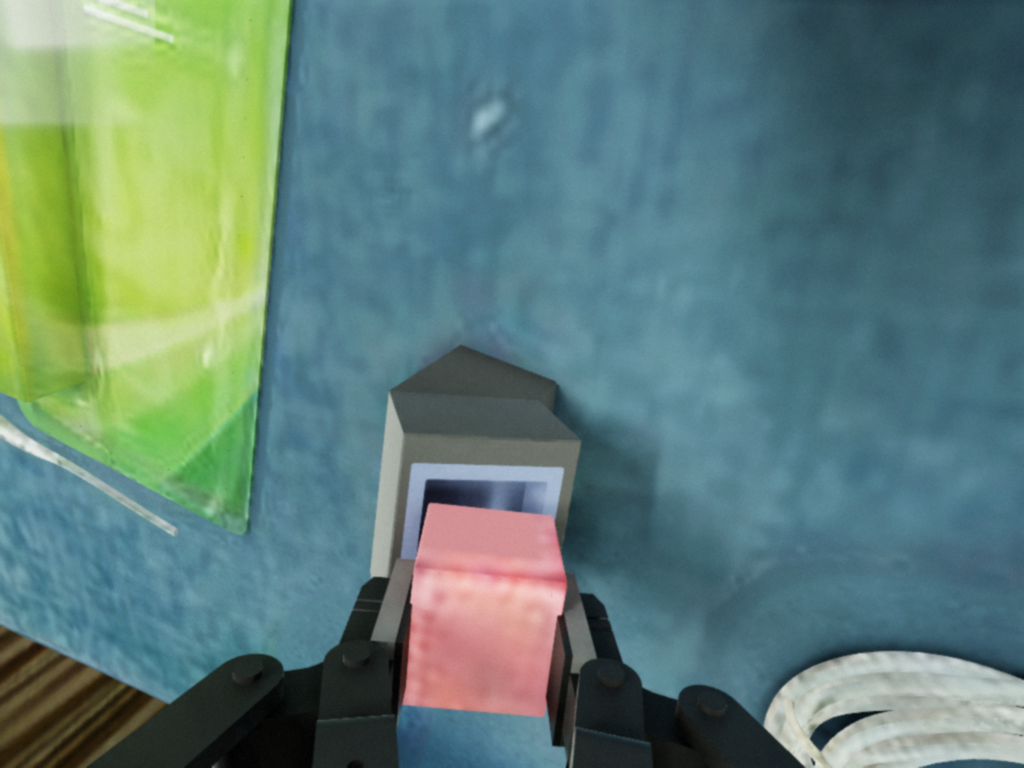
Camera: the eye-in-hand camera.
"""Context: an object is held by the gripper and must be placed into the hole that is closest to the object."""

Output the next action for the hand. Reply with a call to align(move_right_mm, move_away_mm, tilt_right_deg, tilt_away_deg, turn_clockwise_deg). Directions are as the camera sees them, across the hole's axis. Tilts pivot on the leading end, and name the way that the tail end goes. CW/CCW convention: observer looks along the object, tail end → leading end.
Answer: align(2.1, -4.4, 13, 7, 1)
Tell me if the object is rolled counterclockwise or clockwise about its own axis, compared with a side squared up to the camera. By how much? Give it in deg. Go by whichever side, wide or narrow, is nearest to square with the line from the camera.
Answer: clockwise, 6 degrees
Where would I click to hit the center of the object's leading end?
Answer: (483, 567)
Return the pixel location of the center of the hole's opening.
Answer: (479, 540)
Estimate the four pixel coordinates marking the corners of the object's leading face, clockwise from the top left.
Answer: (428, 501), (553, 515), (535, 628), (416, 617)
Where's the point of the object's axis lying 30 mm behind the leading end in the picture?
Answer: (481, 635)
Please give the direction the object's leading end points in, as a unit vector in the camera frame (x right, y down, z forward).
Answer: [-0.03, -0.25, 0.97]
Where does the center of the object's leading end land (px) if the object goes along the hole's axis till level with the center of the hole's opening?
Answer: (478, 555)
